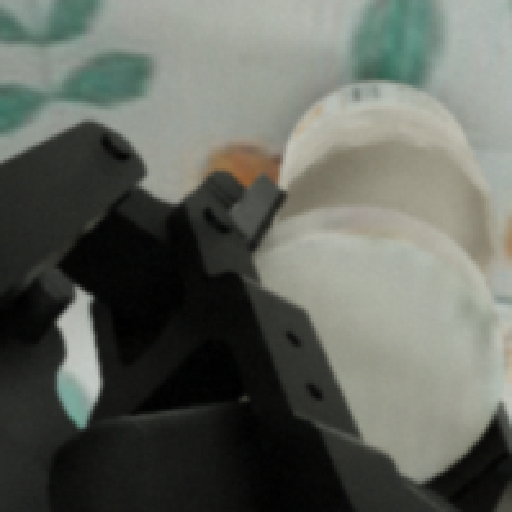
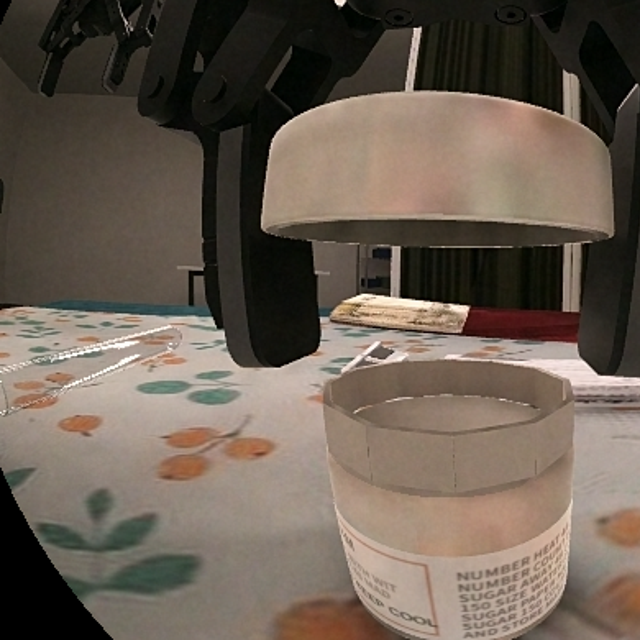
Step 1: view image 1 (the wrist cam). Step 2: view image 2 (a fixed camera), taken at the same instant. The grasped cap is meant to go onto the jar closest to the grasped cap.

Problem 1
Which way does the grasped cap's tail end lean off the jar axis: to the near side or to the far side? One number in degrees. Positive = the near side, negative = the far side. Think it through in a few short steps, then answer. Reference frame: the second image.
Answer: If it were straight, the grasped cap would be seen about 95° from end-on
It's seen about 94° from end-on
Its tail end leans 95 - 94 = 1° to the near side, so its leading end points to the far side
Final answer: +1
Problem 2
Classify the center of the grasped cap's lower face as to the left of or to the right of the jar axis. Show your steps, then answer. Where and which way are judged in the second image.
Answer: Leading end at (437, 238), jar at (447, 385)
Gap along the axis ≈ 27.2 mm
Pushed straight on, it lands at (438, 404)
Its miss has a component of 9.7 px left
Scale that way ≈ 5.59 px/mm
Offset = 9.7 / 5.59 = 1.7 mm
Final answer: Left
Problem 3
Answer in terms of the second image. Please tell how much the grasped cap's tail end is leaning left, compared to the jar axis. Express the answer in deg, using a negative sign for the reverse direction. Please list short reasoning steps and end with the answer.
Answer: Leading end at (437, 238)
10 mm back along its center line: (439, 177)
If it were straight, that would be at (439, 177)
The difference has a component of 0.3 px left
At about 6.1 px/mm, that's 0.3 / 6.1 = 0.0 mm
Its tail end leans asin(0.0 / 10) = 0° that way
Final answer: 0
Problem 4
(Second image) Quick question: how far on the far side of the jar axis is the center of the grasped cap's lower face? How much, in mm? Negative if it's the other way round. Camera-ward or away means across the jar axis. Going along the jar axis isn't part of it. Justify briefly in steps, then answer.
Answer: The second image: leading end at (437, 238), jar at (447, 385)
The first image: leading end at (351, 343), jar at (386, 245)
Let g be the gap along the axis, d the offset away from the second image's camera, and s the offset to the right in the second image
s ≈ -1.7 mm
In the second image it looks 22.9 mm out along the axis: 0.96 g + 0.28 d = 22.9
In the first image it looks 17.2 mm out along the axis: 0.39 g - 0.68 d + 0.62 s = 17.2
Solving: g = 27.1 mm, d = -11.3 mm
Final answer: -11.3
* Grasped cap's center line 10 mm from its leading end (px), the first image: (351, 371)
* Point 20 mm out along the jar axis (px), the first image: (392, 286)
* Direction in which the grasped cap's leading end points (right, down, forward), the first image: [0.09, -0.28, 0.96]
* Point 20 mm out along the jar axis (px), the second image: (446, 281)
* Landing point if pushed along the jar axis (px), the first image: (349, 281)
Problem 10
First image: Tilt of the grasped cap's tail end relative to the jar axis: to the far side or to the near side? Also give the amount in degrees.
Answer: 0°
